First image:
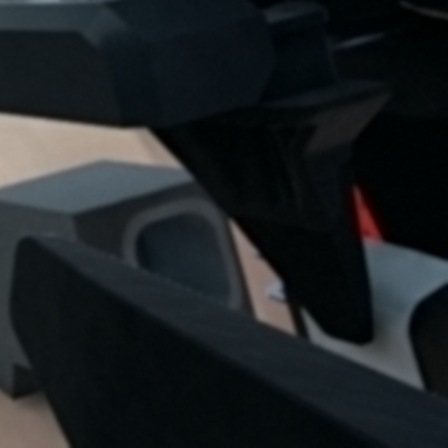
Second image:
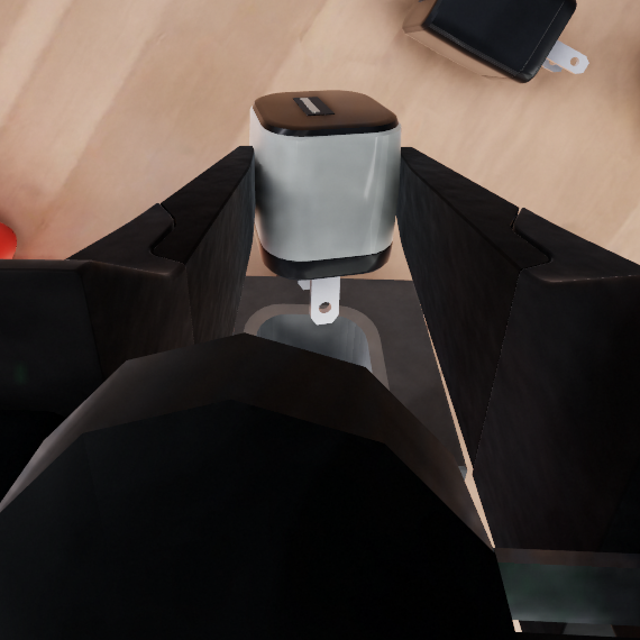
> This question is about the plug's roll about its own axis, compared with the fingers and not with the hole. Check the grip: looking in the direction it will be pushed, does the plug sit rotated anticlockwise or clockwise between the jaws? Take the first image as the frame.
It sits rotated anticlockwise between the jaws.
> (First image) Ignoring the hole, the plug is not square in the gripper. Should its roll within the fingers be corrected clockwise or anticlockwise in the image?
Clockwise
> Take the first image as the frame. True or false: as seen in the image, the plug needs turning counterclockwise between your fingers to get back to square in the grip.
False
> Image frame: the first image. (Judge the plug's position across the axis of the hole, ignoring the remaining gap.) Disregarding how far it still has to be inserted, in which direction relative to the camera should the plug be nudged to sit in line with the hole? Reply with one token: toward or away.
away
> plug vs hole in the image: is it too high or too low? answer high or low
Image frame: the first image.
high
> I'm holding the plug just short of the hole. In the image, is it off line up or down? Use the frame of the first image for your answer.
up
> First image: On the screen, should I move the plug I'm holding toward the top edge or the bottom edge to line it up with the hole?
bottom
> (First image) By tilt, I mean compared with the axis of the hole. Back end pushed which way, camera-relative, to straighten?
Toward the camera.
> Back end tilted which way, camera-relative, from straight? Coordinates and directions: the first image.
Away from the camera.
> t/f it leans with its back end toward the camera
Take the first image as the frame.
false
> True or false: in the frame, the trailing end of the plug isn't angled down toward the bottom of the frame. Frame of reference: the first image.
False
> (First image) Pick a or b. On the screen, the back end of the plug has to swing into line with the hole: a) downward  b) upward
b
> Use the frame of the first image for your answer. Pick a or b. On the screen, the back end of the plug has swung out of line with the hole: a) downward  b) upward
a
